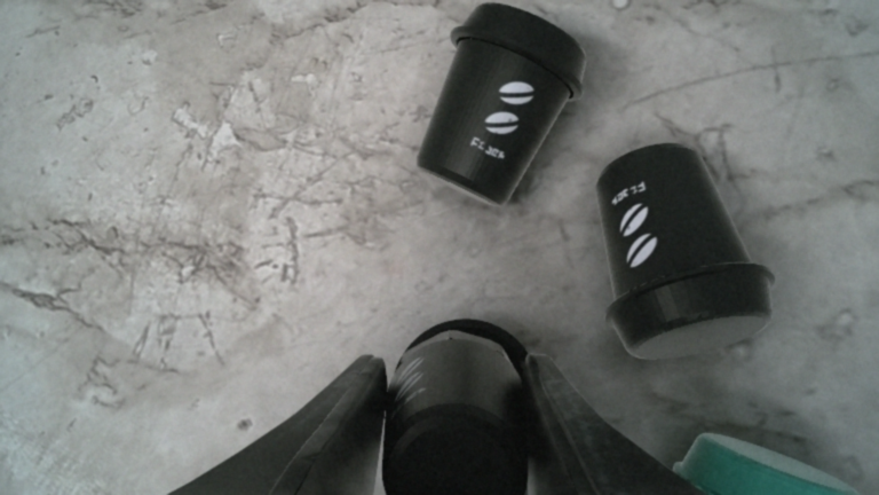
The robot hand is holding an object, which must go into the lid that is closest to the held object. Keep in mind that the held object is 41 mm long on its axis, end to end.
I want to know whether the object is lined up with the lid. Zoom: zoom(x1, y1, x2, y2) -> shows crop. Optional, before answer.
zoom(370, 205, 660, 495)
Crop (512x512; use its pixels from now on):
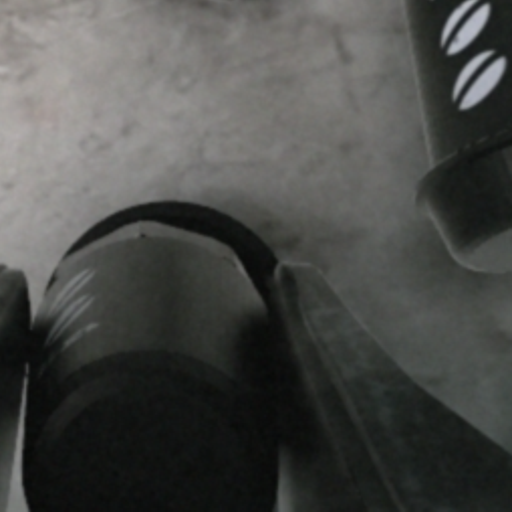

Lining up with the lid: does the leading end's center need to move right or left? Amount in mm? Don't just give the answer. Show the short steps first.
Leading end at (153, 333), lid at (166, 335)
Gap along the axis ≈ 6.8 mm
Pushed straight in, it lands at (162, 335)
Its miss has a component of 4.3 px left
Scale that way ≈ 7.31 px/mm
Offset = 4.3 / 7.31 = 0.6 mm
=> 0.6 mm right

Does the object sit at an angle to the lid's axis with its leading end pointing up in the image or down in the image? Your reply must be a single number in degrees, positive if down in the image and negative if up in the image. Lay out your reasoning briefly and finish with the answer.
Leading end at (153, 333)
30 mm back along its center line: (150, 434)
If it were straight, that would be at (104, 322)
The difference has a component of 112.0 px down in the image
At about 9.71 px/mm, that's 112.0 / 9.71 = 11.5 mm
Its rear end leans asin(11.5 / 30) = 23° that way, so its leading end points up in the image
=> -23

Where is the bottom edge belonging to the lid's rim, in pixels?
(167, 461)

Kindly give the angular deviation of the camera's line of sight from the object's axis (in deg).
20

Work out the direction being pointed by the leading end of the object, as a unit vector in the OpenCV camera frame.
[0.03, -0.15, 0.99]

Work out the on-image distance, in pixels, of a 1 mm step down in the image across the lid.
7.6
